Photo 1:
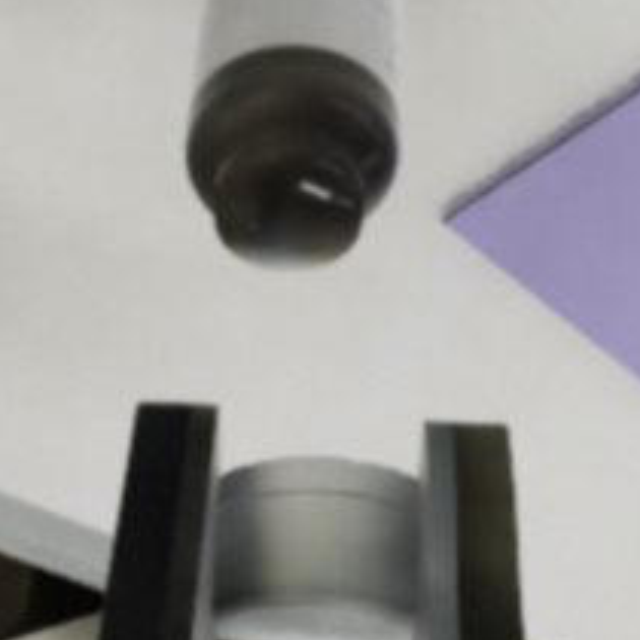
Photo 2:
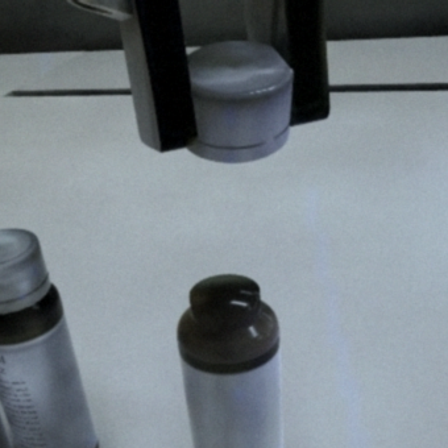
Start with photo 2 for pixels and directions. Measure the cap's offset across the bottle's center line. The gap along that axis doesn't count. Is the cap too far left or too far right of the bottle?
right
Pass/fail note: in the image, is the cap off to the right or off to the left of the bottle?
Off to the right
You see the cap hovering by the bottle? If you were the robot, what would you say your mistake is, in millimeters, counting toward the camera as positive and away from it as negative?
-0.9 mm
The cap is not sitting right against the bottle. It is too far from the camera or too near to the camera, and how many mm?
Too far from the camera, by 0.9 mm.
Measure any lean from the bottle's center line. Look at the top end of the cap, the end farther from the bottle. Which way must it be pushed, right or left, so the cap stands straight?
Left
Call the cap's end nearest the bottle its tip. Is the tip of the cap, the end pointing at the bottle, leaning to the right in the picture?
No
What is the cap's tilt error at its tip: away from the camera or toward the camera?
The tip is off by 14° away from the camera.
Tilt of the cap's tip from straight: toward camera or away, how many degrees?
Away, 14°
